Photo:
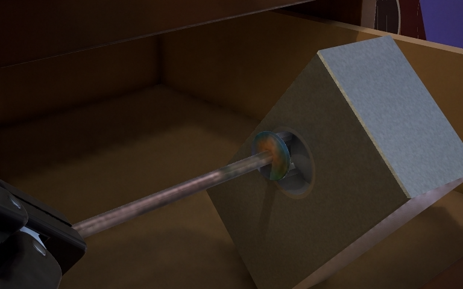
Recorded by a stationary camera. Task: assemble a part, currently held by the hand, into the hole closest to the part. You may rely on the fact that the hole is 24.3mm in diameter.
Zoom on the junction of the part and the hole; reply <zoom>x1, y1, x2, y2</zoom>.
<zoom>70, 39, 320, 289</zoom>
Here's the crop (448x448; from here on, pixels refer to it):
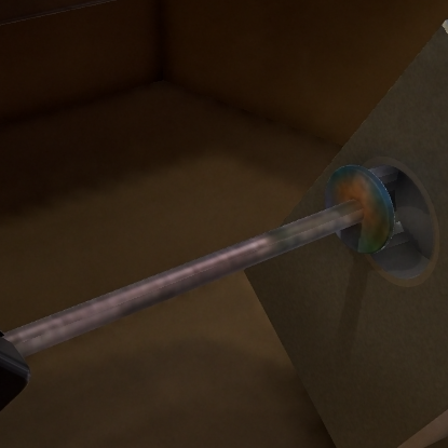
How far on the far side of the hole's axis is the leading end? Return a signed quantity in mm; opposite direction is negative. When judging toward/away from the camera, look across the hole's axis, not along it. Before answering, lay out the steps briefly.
Leading end at (362, 208), hole at (393, 222)
Gap along the axis ≈ 3.5 mm
Pushed straight in, it lands at (375, 204)
Its miss has a component of 11.5 px farther from the camera
Scale that way ≈ 2.95 px/mm
Offset = 11.5 / 2.95 = 3.9 mm
So: 3.9
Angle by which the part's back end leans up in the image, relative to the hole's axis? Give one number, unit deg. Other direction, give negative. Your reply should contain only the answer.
-3
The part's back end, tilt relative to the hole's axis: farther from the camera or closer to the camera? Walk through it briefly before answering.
If it were straight, the part would be seen about 53° from end-on
It's seen about 49° from end-on
Its back end leans 53 - 49 = 4° closer to the camera, so its leading end points farther from the camera
So: closer
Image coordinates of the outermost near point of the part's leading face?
(391, 198)
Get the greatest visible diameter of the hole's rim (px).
118 px
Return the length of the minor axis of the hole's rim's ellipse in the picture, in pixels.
72 px
